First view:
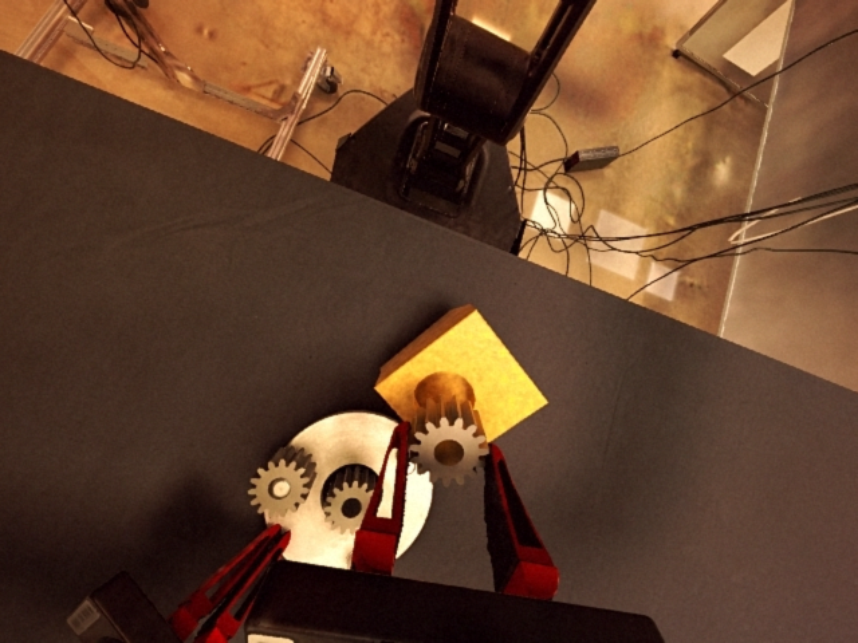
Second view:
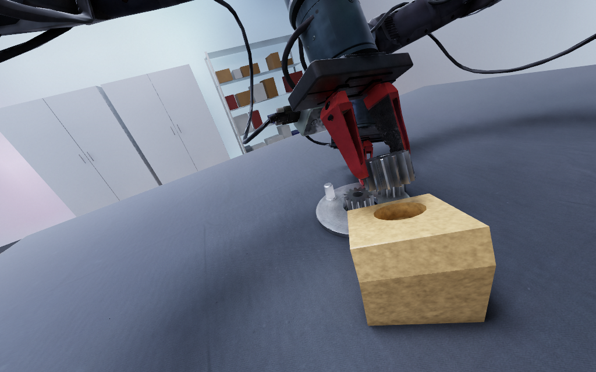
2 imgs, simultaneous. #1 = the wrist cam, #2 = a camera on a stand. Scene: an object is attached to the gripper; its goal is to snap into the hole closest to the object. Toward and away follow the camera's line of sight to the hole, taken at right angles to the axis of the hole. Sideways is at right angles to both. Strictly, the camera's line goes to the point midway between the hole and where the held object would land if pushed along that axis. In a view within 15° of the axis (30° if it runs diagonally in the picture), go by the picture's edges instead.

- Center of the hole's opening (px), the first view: (444, 400)
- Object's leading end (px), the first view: (446, 425)
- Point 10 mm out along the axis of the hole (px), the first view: (444, 407)
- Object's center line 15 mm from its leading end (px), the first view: (447, 440)
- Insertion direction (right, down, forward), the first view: [0.01, -0.21, 0.98]
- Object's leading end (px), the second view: (389, 183)
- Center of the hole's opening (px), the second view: (398, 210)
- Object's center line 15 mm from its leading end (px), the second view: (385, 167)
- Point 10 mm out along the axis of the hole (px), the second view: (396, 200)
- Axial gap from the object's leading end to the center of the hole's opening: 26.0 mm
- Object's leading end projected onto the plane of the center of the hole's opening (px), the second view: (395, 210)
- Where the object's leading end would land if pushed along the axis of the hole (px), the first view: (444, 403)
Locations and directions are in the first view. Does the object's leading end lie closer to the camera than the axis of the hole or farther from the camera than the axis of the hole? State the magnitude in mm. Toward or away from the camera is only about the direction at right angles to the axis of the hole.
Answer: 2.6 mm farther
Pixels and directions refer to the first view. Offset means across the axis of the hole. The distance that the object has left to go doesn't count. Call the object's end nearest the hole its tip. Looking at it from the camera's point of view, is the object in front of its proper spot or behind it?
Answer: behind
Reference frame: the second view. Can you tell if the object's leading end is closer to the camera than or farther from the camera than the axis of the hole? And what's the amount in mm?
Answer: 0.8 mm farther
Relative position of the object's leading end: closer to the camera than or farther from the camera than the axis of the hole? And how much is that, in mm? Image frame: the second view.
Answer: 0.8 mm farther
